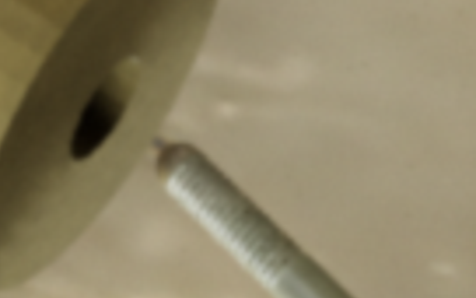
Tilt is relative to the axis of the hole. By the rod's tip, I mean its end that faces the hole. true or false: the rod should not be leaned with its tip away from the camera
true

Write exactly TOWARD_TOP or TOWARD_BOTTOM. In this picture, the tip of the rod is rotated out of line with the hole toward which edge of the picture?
TOWARD_TOP

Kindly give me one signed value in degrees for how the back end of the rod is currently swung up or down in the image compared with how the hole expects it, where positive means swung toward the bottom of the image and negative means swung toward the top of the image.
+11°

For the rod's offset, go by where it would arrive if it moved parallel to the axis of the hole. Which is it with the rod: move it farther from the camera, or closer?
Move it closer to the camera, 4 mm.
